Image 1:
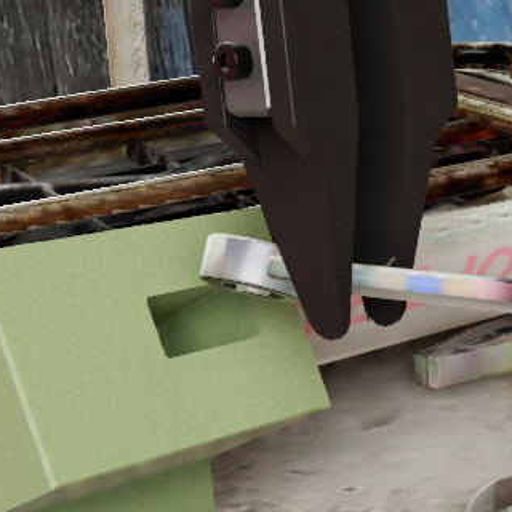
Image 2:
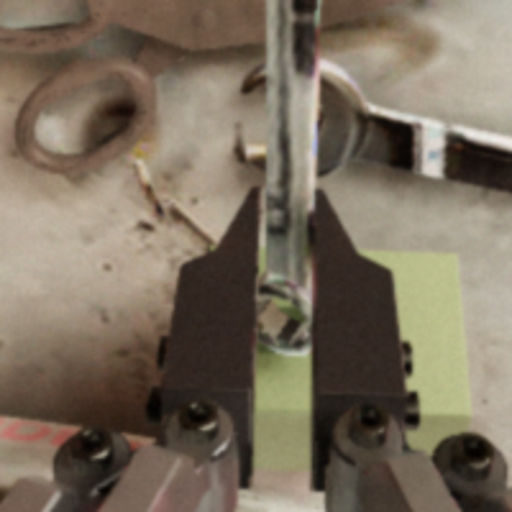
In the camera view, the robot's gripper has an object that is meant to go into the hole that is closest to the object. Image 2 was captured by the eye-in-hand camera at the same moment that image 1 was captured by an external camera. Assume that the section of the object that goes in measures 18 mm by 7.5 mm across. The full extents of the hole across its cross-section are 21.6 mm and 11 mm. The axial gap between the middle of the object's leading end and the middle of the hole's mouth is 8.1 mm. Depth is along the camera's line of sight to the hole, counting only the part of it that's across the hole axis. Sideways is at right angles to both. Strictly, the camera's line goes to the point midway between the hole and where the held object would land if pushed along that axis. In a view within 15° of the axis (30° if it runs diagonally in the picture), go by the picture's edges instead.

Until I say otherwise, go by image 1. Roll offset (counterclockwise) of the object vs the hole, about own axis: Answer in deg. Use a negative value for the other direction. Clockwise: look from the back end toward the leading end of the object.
-22

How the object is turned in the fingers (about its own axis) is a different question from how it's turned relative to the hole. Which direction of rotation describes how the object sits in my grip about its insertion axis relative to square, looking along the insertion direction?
Clockwise

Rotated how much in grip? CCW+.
-24°

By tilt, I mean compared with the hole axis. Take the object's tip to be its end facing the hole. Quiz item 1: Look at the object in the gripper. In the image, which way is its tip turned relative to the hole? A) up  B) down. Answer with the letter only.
A

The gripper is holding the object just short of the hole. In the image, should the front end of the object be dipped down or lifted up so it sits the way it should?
down

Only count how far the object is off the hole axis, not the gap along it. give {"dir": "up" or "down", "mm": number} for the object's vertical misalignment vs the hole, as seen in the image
{"dir": "up", "mm": 6.5}

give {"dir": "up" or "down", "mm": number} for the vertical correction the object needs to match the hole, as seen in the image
{"dir": "down", "mm": 6.5}

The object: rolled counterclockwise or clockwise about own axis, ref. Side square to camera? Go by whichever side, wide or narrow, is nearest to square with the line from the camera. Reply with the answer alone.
clockwise
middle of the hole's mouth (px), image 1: [205, 317]
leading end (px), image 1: [220, 265]
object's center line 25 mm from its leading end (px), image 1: [325, 276]
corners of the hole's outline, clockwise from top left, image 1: [144, 297], [242, 277], [263, 335], [166, 359]
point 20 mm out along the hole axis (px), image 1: [273, 280]
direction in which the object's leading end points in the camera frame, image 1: [-0.77, -0.12, 0.63]
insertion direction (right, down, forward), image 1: [-0.67, 0.27, 0.69]
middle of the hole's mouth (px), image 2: [291, 329]
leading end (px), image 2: [288, 343]
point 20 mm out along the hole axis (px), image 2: [291, 287]
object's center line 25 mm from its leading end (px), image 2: [287, 246]
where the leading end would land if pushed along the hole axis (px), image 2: [288, 358]
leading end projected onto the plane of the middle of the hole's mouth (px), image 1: [194, 280]

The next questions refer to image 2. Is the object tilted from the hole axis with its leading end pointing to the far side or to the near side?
near side

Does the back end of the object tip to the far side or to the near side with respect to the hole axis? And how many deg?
far side, 24°
